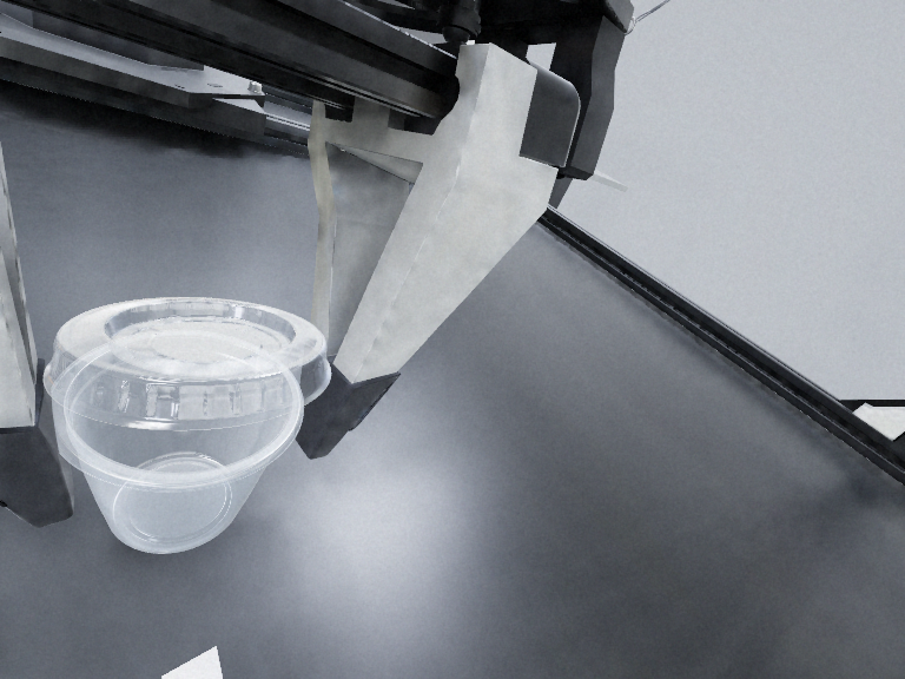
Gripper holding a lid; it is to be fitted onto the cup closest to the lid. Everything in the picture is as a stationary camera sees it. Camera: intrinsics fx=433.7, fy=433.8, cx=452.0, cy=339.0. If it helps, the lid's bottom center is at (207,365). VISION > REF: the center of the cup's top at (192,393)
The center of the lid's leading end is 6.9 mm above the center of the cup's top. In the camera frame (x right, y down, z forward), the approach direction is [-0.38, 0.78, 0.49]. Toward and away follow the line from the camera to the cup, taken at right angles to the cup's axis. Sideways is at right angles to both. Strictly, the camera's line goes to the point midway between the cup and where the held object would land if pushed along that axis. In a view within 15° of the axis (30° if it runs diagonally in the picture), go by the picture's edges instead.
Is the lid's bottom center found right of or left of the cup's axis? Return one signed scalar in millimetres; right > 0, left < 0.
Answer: +1.9
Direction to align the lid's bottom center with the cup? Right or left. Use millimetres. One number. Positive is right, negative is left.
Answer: -1.9
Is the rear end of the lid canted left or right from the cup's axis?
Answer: left
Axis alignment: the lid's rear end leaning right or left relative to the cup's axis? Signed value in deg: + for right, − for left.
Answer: -5
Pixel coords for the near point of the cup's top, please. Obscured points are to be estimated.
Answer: (178,487)
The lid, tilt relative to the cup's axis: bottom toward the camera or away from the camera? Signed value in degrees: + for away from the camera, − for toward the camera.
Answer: -16
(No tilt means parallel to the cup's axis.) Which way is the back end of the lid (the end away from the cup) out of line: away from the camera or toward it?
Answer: Away from the camera
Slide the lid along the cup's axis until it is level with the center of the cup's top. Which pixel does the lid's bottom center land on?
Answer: (204,390)
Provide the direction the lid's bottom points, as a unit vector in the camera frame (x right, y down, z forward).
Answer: [-0.20, 0.93, 0.31]
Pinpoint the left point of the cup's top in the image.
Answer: (47,386)
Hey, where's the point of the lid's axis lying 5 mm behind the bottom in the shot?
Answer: (208,341)
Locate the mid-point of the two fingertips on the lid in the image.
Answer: (206,478)
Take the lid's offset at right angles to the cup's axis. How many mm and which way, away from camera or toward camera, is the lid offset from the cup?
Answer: 1.0 mm away from the camera.
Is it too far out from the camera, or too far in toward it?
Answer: Too far out from the camera, 1.0 mm.
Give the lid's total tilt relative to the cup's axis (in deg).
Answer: 17 degrees
